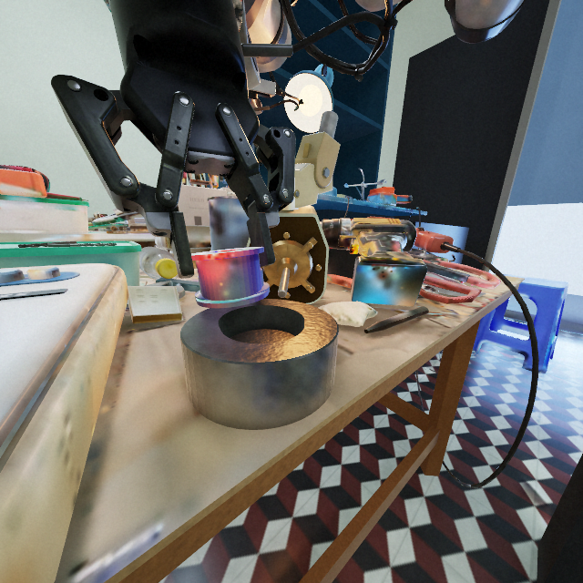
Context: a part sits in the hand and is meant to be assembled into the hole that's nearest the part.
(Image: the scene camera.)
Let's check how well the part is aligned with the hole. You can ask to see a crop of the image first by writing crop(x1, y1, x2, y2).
crop(140, 220, 350, 430)
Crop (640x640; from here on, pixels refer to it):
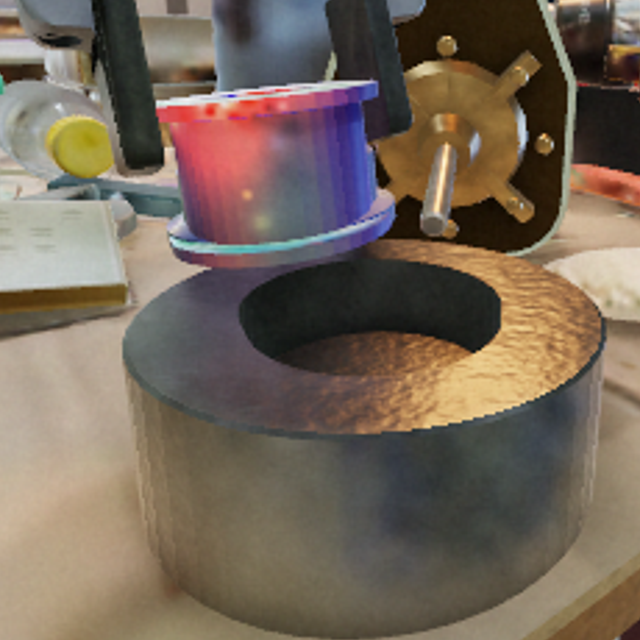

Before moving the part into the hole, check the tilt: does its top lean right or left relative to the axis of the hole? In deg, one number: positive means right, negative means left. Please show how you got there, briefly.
Leading end at (286, 230)
30 mm back along its center line: (267, 106)
If it were straight, that would be at (281, 106)
The difference has a component of 14.4 px left
At about 4.46 px/mm, that's 14.4 / 4.46 = 3.2 mm
Its top leans asin(3.2 / 30) = 6° that way, so its leading end points right
=> -6

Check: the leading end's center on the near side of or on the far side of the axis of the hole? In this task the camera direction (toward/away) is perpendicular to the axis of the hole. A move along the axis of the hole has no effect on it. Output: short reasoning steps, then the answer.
Leading end at (286, 230), hole at (374, 306)
Gap along the axis ≈ 8.4 mm
Pushed straight in, it lands at (288, 263)
Its miss has a component of 46.8 px to the far side
Scale that way ≈ 1.56 px/mm
Offset = 46.8 / 1.56 = 30.0 mm
=> far side

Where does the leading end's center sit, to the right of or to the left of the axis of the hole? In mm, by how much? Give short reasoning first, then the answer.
Leading end at (286, 230), hole at (374, 306)
Gap along the axis ≈ 8.4 mm
Pushed straight in, it lands at (288, 263)
Its miss has a component of 84.4 px left
Scale that way ≈ 4.47 px/mm
Offset = 84.4 / 4.47 = 18.9 mm
=> left, 18.9 mm

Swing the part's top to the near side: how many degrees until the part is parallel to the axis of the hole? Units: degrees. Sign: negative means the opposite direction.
+2

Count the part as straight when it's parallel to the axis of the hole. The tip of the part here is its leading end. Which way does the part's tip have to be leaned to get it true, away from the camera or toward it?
Away

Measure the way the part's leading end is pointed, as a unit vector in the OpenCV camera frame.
[0.09, 0.96, 0.25]
